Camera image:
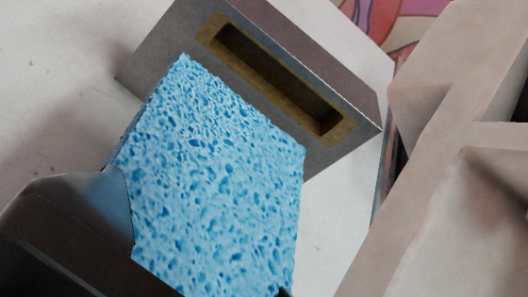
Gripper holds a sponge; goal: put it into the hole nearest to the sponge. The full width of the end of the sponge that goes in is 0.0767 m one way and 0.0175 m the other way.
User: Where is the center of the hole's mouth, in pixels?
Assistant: [275, 81]

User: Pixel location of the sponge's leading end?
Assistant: [236, 107]

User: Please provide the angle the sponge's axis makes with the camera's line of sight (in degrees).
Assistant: 41°

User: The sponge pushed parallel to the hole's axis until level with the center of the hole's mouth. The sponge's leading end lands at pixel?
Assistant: [244, 82]

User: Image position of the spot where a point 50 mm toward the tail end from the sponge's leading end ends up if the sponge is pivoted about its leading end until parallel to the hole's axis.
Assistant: [209, 185]

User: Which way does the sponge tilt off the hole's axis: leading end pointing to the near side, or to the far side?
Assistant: Near side

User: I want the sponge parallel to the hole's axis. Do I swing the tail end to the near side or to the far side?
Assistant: Near side

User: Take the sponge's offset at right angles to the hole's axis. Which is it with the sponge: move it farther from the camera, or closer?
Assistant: Move it closer to the camera, 6 mm.

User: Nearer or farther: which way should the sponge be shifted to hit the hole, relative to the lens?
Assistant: Nearer

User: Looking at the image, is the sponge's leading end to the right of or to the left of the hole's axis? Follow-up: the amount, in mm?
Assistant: Left, 15 mm

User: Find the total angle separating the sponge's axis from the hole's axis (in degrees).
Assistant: 4°
